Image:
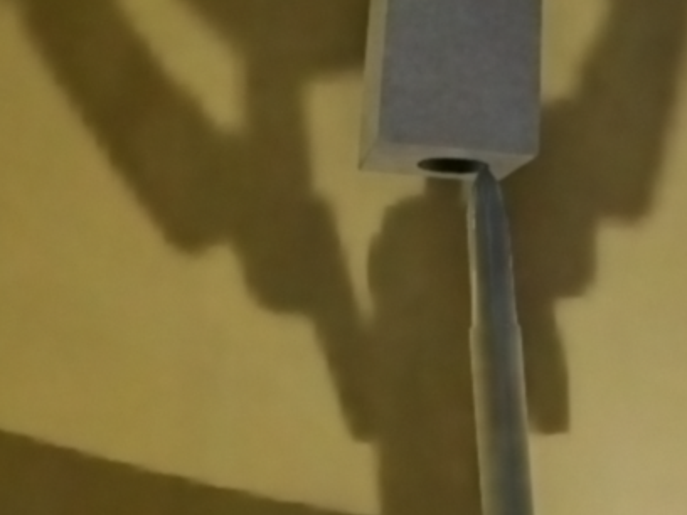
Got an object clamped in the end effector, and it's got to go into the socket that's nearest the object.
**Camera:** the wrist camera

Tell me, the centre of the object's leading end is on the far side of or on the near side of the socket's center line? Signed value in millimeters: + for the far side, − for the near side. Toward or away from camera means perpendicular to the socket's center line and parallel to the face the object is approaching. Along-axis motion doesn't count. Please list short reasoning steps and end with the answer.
Leading end at (484, 169), socket at (453, 165)
Gap along the axis ≈ 0.2 mm
Pushed straight in, it lands at (484, 167)
Its miss has a component of 0.5 px to the far side
Scale that way ≈ 1.57 px/mm
Offset = 0.5 / 1.57 = 0.3 mm
So: +0.3
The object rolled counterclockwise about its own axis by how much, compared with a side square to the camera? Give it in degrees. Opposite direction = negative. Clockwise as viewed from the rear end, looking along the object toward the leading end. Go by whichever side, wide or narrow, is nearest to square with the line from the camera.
-18
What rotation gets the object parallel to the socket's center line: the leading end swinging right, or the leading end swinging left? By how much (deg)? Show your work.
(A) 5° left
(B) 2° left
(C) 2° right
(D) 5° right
Leading end at (484, 169)
30 mm back along its center line: (499, 390)
If it were straight, that would be at (478, 390)
The difference has a component of 20.9 px right
At about 7.55 px/mm, that's 20.9 / 7.55 = 2.8 mm
Its rear end leans asin(2.8 / 30) = 5° that way, so its leading end points left
So: D
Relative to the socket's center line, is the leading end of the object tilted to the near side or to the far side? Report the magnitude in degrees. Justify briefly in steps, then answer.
If it were straight, the object would be seen about 78° from end-on
It's seen about 76° from end-on
Its rear end leans 78 - 76 = 2° to the near side, so its leading end points to the far side
So: far side, 2°
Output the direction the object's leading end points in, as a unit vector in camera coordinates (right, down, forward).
[-0.07, -0.98, 0.17]
